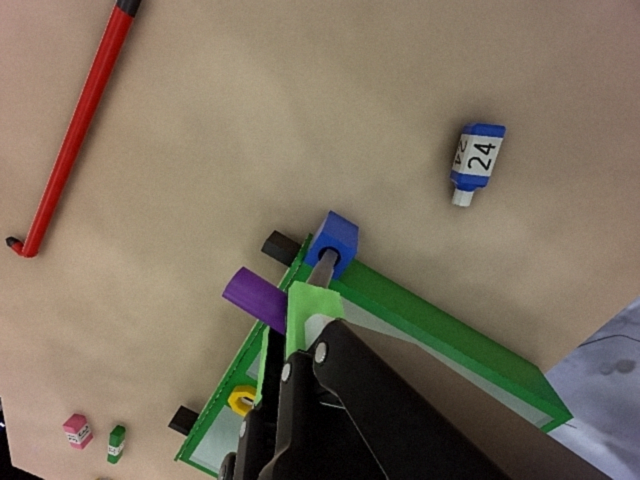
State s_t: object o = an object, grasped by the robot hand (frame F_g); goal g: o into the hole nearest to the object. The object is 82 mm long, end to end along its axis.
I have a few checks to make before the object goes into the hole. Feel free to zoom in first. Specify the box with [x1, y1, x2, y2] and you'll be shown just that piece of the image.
[300, 210, 400, 310]
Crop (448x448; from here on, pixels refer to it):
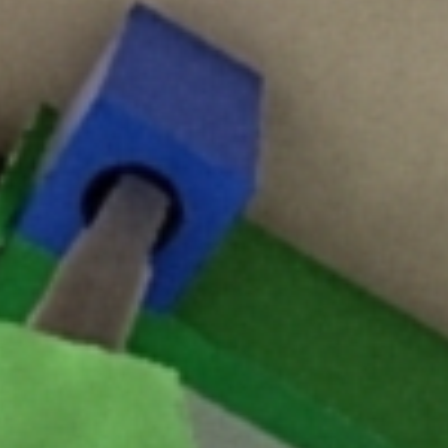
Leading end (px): [138, 197]
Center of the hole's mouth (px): [131, 210]
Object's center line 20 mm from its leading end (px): [111, 256]
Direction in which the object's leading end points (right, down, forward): [0.22, -0.36, 0.91]
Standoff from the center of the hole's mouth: 0.15 cm
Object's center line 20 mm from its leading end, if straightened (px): [121, 261]
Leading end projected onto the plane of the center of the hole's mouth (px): [139, 193]
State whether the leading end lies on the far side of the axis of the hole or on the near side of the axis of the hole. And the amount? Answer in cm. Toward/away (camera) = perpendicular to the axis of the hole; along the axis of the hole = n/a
Near side, 0.32 cm
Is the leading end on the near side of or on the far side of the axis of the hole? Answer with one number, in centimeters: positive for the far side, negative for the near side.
-0.32
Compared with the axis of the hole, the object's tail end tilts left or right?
Left
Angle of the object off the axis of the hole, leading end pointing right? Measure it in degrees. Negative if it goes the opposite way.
4
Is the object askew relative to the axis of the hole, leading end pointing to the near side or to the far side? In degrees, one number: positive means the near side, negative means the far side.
-1
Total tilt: 4°
